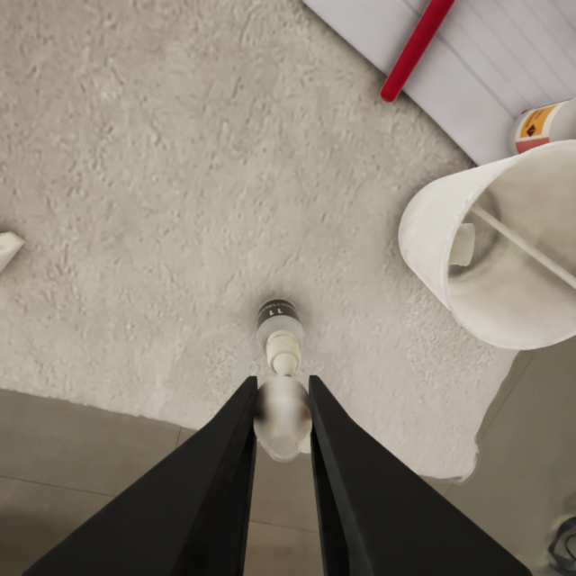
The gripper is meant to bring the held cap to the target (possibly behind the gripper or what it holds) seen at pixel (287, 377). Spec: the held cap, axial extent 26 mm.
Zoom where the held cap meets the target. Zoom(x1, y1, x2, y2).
zoom(210, 350, 370, 510)
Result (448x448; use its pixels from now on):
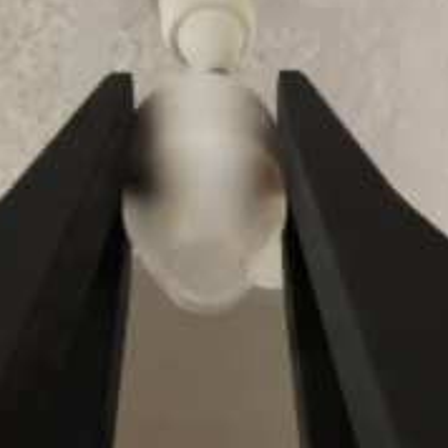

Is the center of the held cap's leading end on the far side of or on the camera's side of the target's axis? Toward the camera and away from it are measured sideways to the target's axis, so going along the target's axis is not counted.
Far side

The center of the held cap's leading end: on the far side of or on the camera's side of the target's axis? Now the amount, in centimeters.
Far side, 0.7 cm

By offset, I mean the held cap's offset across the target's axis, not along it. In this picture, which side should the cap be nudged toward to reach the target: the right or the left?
It should be nudged toward the right.

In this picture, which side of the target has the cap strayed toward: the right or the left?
It has strayed toward the left.

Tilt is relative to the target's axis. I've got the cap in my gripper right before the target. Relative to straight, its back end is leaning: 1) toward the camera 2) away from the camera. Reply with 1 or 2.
1

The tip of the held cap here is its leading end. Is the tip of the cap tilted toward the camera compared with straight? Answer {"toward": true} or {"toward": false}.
{"toward": false}
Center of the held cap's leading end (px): (202, 141)
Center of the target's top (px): (216, 76)
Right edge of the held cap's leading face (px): (277, 134)
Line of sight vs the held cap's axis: 30 degrees
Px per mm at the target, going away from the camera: 6.5
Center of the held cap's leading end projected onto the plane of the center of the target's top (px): (201, 122)
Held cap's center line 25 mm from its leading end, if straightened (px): (214, 303)
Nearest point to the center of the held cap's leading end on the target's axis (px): (218, 94)
